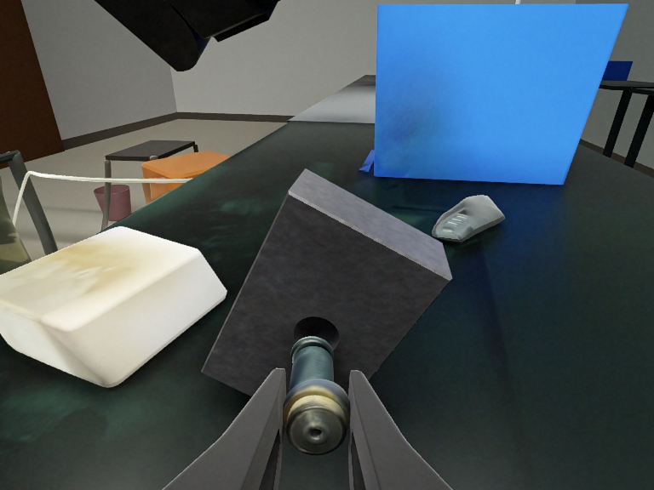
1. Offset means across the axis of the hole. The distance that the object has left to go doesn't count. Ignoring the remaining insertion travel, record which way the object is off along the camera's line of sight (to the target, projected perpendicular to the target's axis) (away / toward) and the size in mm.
Away, 3 mm
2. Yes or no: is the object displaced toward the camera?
No
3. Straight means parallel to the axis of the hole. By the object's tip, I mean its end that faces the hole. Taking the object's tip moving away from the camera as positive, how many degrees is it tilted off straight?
12°
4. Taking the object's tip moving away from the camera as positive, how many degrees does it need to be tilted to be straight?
-12°
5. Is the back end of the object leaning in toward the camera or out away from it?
toward
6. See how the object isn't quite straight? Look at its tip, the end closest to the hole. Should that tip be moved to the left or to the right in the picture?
Right
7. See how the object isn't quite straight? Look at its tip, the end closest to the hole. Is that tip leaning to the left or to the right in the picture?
Left
